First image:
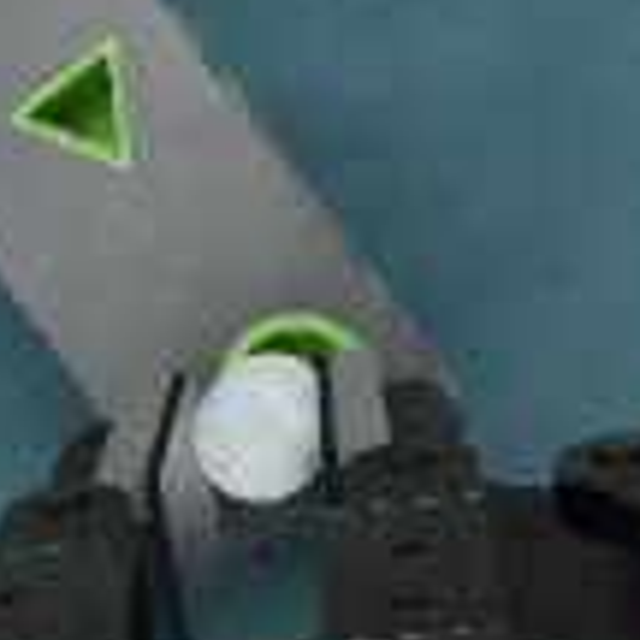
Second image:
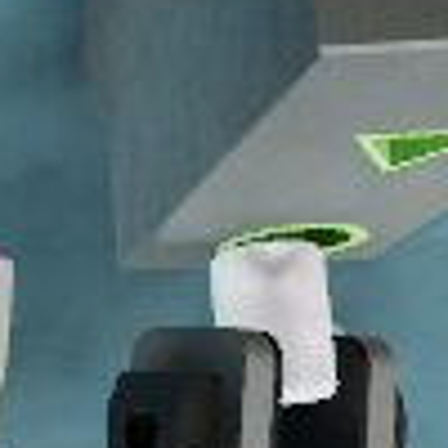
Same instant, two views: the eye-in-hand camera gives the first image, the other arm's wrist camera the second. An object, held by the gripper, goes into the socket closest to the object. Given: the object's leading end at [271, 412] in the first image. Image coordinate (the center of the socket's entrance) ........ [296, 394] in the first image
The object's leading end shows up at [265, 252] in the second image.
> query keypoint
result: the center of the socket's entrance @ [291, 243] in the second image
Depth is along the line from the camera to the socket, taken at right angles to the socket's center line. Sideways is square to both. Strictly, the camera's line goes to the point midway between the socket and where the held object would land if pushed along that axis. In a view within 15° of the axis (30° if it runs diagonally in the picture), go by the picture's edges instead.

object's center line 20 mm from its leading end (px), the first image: [259, 435]
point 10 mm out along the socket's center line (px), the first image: [293, 405]
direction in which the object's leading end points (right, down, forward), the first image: [0.13, -0.03, 0.99]
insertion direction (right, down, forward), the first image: [0.12, -0.05, 0.99]
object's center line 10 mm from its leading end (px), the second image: [271, 320]
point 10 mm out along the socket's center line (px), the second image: [297, 311]
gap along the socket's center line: 1.3 mm
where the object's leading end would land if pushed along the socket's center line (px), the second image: [264, 244]
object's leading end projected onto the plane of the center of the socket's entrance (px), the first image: [272, 411]
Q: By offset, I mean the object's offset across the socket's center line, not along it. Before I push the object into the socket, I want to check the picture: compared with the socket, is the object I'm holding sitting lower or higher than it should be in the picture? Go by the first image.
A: lower
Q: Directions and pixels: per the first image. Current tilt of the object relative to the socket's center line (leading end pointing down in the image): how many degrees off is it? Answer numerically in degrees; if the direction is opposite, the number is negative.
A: 1
